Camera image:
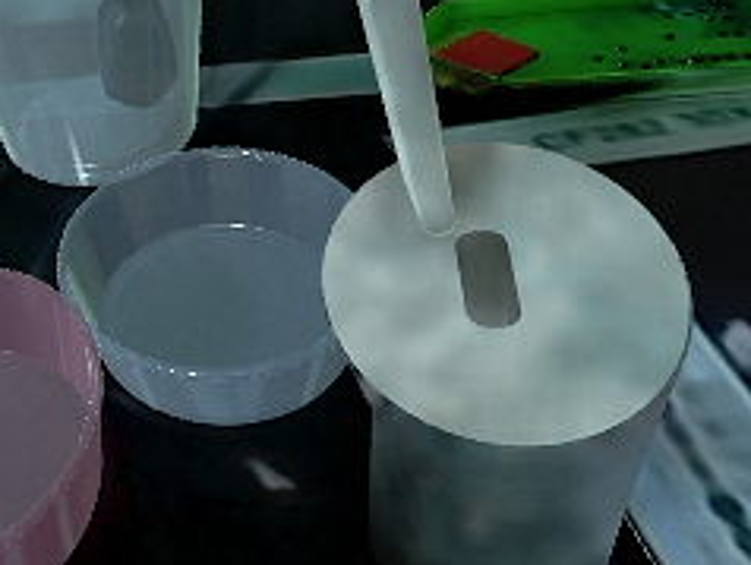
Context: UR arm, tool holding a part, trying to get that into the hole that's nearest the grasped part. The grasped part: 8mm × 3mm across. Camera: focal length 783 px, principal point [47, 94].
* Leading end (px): [428, 200]
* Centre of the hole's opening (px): [486, 277]
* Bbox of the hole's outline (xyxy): [455, 230, 521, 327]
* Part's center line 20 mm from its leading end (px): [406, 96]
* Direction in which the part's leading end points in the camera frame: [0.45, 0.52, 0.73]
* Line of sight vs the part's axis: 25°
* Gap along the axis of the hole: 0 mm
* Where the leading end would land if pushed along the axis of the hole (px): [429, 202]
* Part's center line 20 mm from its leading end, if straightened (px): [405, 87]
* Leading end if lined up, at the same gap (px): [486, 275]

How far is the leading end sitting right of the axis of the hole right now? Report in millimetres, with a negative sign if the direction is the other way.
-4

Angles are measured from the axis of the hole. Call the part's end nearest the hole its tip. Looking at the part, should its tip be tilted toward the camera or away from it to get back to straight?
toward

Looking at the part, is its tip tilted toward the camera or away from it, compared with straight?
away

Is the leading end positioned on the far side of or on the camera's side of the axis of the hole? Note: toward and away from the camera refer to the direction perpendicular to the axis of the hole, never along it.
Far side

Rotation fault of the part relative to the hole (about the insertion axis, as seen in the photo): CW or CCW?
CCW

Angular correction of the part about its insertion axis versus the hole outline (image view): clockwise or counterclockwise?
clockwise
